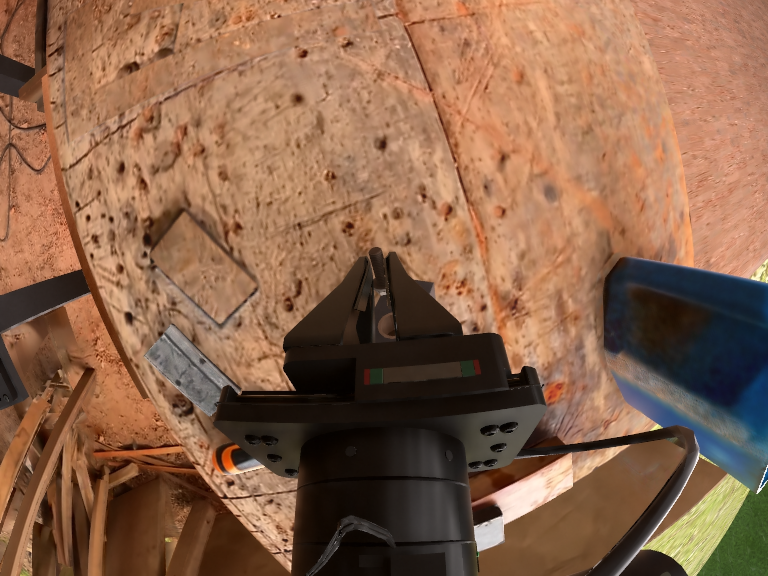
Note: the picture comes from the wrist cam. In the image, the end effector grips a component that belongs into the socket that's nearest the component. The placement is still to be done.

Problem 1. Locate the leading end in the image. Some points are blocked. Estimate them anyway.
[385, 290]
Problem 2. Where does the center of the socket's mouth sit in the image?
[394, 324]
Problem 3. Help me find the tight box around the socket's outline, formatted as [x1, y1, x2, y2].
[380, 314, 407, 336]
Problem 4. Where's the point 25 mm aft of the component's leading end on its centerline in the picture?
[375, 252]
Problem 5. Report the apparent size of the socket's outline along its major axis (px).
27 px
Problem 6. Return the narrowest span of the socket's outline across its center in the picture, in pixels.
21 px
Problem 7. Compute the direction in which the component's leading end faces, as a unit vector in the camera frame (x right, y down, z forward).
[0.20, 0.76, 0.61]
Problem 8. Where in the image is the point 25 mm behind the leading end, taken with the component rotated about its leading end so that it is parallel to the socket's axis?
[376, 256]
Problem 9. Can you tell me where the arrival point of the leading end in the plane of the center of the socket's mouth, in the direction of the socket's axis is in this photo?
[393, 324]
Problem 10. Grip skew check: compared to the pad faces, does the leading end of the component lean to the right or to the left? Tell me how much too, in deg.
Right, 5.0°
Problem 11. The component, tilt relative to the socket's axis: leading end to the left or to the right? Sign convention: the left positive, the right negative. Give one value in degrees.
-0.4
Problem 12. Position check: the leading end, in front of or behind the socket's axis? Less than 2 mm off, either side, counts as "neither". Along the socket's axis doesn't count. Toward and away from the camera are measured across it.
neither
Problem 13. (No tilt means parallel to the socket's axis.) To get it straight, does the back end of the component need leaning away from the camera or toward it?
Toward the camera
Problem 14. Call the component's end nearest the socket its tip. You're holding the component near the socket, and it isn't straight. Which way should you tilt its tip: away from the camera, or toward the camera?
away
